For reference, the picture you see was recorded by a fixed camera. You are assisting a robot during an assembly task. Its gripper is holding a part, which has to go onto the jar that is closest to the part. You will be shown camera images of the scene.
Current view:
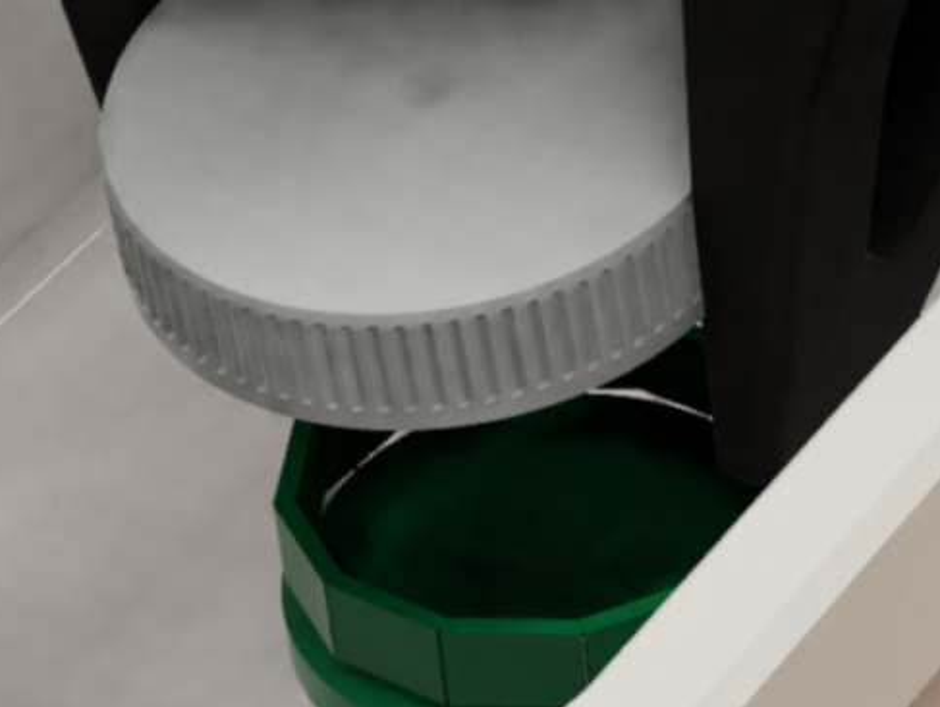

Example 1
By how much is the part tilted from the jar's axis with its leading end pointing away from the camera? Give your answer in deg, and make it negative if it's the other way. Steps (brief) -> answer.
If it were straight, the part would be seen about 55° from end-on
It's seen about 49° from end-on
Its upper end leans 55 - 49 = 6° toward the camera, so its leading end points away from the camera
So: 6

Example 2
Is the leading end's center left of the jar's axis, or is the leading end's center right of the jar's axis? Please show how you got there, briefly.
Leading end at x=446, y=197, jar at x=542, y=462
Gap along the axis ≈ 21.4 mm
Pushed straight on, it lands at x=478, y=467
Its miss has a component of 64.4 px left
Scale that way ≈ 15.42 px/mm
Offset = 64.4 / 15.42 = 4.2 mm
So: left
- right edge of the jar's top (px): x=813, y=431
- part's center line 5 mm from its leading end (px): x=434, y=136
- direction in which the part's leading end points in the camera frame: [0.13, 0.67, 0.73]
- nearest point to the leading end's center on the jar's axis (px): x=513, y=191
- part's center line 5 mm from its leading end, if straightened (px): x=438, y=130
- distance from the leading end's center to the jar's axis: 4.2 mm
